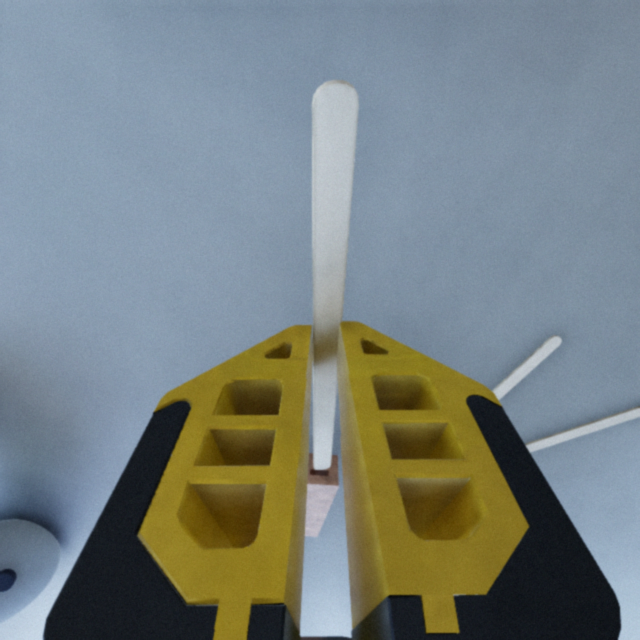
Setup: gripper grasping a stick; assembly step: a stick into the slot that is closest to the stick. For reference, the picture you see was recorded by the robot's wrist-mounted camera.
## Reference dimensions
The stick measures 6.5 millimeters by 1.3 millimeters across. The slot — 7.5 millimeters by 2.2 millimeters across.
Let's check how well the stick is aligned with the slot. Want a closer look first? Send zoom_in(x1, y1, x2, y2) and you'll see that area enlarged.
zoom_in(290, 410, 390, 510)
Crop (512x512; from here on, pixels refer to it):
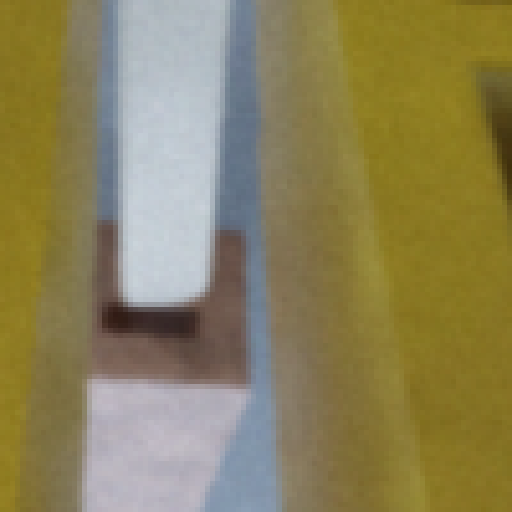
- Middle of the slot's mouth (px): (152, 320)
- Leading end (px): (164, 299)
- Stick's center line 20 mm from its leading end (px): (168, 189)
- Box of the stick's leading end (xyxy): [125, 284, 203, 313]
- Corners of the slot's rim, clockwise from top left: (103, 303), (200, 310), (200, 338), (102, 331)
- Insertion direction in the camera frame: [-0.16, 0.70, 0.70]
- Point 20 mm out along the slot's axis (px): (197, 188)
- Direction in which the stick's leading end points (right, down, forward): [-0.01, 0.63, 0.78]
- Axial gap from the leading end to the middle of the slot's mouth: 4.2 mm
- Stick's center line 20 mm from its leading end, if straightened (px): (211, 162)
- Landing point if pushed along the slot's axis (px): (155, 325)

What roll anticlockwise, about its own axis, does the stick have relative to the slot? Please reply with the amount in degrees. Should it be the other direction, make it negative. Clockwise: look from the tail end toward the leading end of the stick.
9

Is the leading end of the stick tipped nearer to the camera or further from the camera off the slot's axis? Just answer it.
Further

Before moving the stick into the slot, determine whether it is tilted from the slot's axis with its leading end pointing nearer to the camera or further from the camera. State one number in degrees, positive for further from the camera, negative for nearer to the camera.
8

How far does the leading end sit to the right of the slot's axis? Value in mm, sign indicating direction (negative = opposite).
0.4

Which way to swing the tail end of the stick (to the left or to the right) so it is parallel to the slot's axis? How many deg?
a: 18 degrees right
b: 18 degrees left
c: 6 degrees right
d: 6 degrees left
c

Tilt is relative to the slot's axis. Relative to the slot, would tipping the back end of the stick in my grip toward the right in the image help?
Yes
